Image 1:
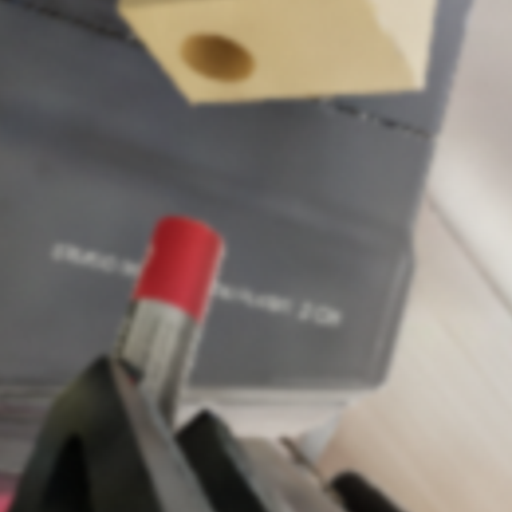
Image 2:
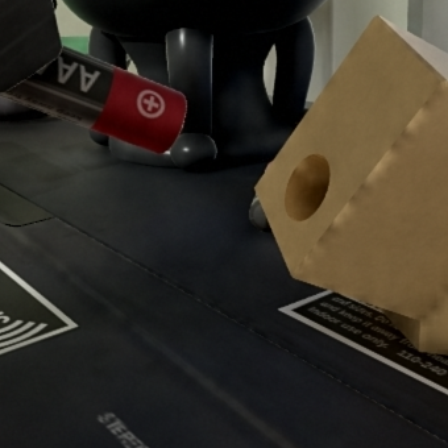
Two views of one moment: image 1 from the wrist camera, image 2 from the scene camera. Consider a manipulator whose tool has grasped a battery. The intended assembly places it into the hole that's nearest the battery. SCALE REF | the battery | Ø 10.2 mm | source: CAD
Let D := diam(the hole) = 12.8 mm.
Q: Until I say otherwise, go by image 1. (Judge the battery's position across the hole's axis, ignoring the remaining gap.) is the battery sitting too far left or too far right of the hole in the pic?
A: too far right

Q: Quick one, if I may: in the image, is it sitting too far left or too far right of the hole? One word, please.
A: right
